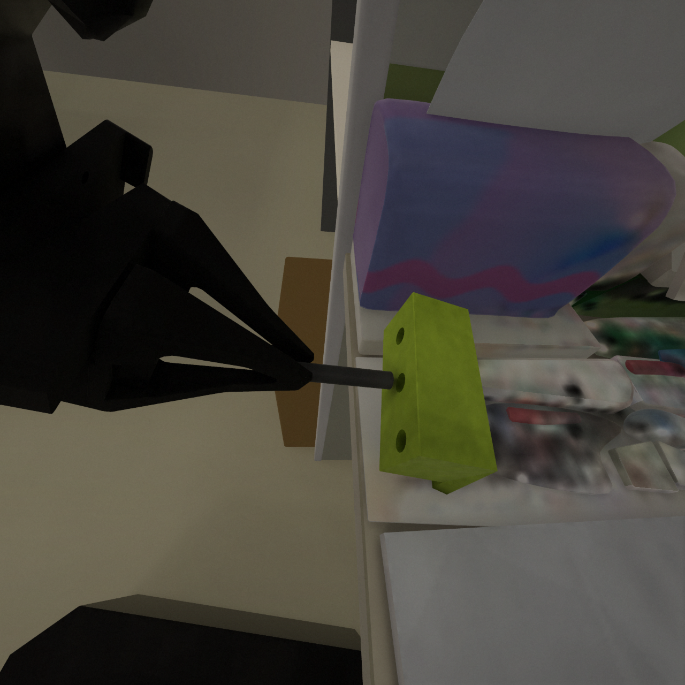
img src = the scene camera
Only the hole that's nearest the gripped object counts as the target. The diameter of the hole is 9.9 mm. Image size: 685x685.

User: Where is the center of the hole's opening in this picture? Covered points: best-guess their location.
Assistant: (400, 382)
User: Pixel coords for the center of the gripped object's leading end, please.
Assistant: (391, 380)
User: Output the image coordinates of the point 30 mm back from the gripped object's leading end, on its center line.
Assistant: (332, 374)
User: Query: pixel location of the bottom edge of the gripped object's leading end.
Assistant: (390, 389)
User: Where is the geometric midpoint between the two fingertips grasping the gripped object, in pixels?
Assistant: (306, 372)
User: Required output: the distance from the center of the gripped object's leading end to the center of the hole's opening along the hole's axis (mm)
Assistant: 3 mm
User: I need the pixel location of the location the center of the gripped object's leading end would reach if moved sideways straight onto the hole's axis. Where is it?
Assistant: (394, 381)
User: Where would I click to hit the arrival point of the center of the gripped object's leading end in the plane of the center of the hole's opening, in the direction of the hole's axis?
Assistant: (396, 382)
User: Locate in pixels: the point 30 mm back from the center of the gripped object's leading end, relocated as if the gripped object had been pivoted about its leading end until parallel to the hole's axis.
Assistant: (334, 366)
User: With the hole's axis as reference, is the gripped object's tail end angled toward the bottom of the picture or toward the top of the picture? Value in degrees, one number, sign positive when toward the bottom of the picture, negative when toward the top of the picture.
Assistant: +8
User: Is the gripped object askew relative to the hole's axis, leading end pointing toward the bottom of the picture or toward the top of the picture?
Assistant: up
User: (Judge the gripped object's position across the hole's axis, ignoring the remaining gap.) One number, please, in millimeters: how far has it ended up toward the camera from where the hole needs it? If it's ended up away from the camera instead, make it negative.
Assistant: -4 mm
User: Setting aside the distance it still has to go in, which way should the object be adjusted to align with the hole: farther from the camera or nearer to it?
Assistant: Nearer
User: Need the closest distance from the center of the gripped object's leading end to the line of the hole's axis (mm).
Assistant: 4 mm
